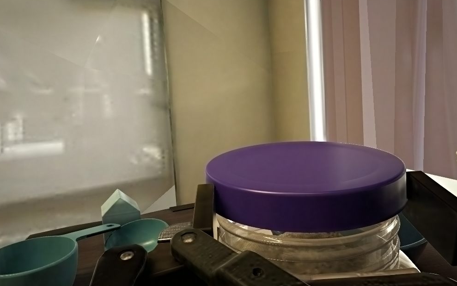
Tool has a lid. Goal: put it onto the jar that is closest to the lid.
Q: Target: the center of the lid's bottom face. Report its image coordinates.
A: [301, 189]

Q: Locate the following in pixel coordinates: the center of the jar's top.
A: [304, 203]

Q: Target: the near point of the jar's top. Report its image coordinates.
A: [305, 239]

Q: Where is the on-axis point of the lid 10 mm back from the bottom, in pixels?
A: [300, 169]

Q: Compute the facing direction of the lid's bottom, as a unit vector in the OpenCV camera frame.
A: [0.06, 0.99, 0.14]

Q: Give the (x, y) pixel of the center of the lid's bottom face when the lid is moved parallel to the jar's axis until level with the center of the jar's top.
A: [301, 204]

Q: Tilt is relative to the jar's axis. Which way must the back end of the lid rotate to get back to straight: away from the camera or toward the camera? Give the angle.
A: Away from the camera, 4°

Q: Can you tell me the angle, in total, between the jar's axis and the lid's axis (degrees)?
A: 4 degrees
